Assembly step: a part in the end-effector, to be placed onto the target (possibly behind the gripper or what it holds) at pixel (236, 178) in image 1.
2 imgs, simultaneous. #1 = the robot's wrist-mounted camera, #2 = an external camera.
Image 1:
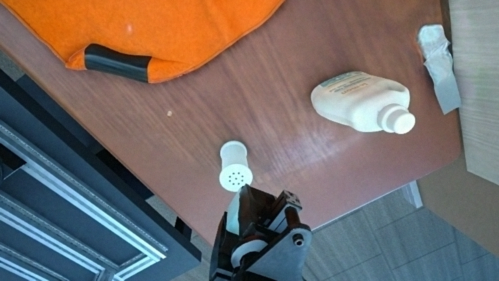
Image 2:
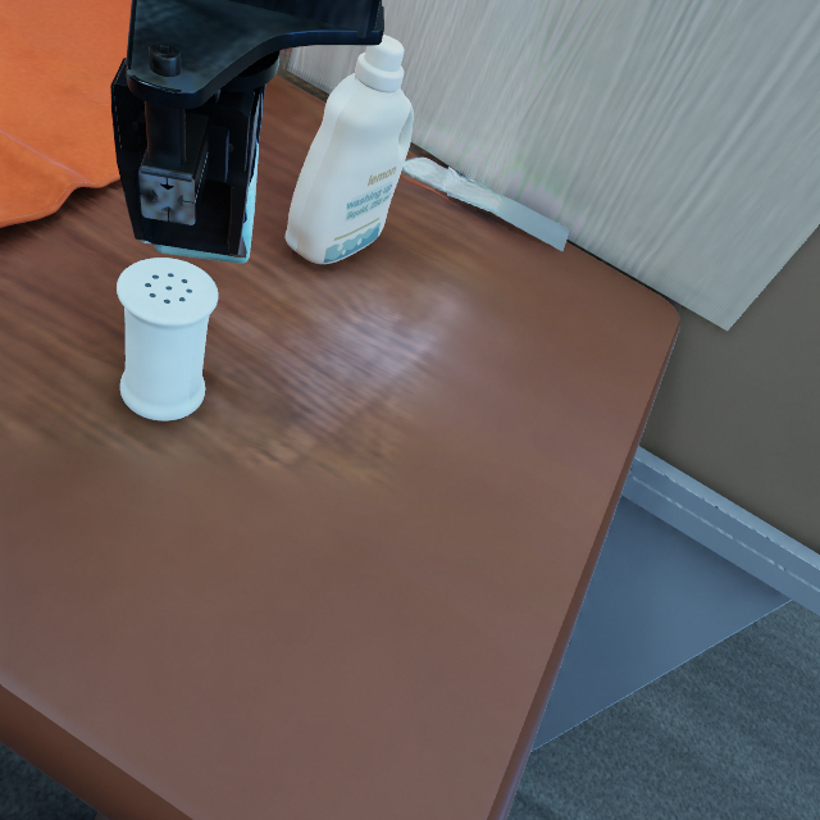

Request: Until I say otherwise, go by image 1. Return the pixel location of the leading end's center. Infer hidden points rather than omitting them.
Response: [247, 202]
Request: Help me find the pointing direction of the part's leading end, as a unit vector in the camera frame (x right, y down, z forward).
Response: [-0.03, -0.43, 0.90]
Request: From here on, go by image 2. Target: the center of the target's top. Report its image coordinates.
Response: [168, 288]
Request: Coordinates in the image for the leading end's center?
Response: [206, 232]
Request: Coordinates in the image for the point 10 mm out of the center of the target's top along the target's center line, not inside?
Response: [170, 262]
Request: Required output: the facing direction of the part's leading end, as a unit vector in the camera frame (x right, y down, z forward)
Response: [-0.23, 0.60, 0.77]
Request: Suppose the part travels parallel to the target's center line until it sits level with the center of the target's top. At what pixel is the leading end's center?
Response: [200, 297]
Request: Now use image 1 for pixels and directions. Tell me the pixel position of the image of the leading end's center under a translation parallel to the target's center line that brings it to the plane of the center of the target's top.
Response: [244, 183]
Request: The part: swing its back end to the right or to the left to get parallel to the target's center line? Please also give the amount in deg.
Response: Right, 5°
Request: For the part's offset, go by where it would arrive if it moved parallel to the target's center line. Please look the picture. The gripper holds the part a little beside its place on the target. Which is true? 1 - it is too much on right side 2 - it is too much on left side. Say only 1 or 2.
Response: 1
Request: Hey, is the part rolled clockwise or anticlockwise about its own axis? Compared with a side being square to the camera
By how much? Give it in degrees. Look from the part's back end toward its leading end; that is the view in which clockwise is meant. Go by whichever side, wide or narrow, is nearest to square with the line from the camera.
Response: Clockwise, 28°
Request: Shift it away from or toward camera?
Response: Toward
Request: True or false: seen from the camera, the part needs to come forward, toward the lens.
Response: True
